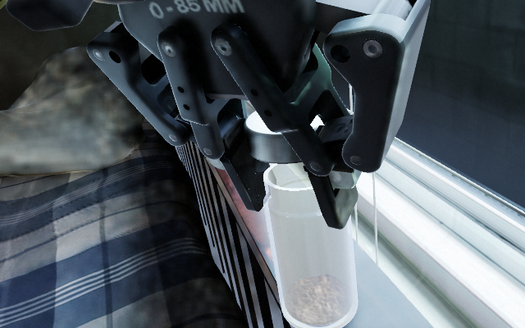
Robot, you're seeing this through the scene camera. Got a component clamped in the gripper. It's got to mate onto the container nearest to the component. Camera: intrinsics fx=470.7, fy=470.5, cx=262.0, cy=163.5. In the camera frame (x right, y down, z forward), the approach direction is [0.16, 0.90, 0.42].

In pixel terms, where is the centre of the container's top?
(302, 171)
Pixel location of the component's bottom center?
(295, 142)
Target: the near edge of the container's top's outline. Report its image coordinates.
(304, 190)
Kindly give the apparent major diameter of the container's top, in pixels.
79
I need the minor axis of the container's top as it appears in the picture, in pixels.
35
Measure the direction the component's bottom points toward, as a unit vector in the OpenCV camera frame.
[0.16, 0.89, 0.43]
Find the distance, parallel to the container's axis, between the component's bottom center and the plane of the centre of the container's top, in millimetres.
17.5 mm
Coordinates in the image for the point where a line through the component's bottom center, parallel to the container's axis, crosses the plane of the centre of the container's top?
(300, 175)
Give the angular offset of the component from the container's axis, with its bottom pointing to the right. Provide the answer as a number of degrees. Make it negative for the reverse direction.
0
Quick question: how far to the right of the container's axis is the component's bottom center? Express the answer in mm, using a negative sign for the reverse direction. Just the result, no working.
-1.3
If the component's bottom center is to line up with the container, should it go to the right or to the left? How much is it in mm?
1.3 mm right
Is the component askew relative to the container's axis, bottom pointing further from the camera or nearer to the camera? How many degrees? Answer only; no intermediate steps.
1° further
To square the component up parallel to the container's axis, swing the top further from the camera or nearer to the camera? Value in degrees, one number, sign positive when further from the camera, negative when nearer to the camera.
1
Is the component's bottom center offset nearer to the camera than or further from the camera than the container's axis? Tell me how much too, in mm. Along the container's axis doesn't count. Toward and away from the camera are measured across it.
4.6 mm nearer
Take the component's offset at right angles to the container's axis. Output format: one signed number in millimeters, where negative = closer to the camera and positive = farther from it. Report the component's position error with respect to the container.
-4.6
